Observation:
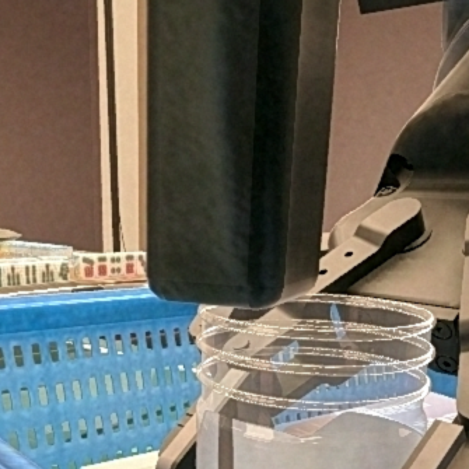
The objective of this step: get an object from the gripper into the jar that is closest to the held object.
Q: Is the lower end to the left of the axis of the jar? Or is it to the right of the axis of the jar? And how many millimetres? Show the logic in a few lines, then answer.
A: Lower end at (234, 298), jar at (314, 309)
Gap along the axis ≈ 2.3 mm
Pushed straight in, it lands at (234, 309)
Its miss has a component of 80.0 px to the left
Scale that way ≈ 4.51 px/mm
Offset = 80.0 / 4.51 = 17.7 mm
=> 17.7 mm left
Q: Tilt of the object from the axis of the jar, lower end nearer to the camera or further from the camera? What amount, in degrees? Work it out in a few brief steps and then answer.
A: Lower end at (234, 298)
50 mm back along its center line: (245, 42)
If it were straight, that would be at (244, 42)
The difference has a component of 0.3 px nearer to the camera
At about 1.05 px/mm, that's 0.3 / 1.05 = 0.3 mm
Its back end leans asin(0.3 / 50) = 0° that way
=> 0 deg
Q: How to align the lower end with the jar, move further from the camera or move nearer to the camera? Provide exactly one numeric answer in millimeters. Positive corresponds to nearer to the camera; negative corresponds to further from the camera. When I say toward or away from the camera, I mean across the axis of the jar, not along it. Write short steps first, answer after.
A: Lower end at (234, 298), jar at (314, 309)
Gap along the axis ≈ 2.3 mm
Pushed straight in, it lands at (234, 309)
Its miss has a component of 2.3 px nearer to the camera
Scale that way ≈ 0.67 px/mm
Offset = 2.3 / 0.67 = 3.4 mm
=> -3.4
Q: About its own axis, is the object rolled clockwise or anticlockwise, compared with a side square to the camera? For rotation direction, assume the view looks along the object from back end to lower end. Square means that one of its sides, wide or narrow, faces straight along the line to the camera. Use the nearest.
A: Clockwise
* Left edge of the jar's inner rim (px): (206, 305)
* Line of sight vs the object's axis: 82 deg
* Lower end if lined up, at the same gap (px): (315, 299)
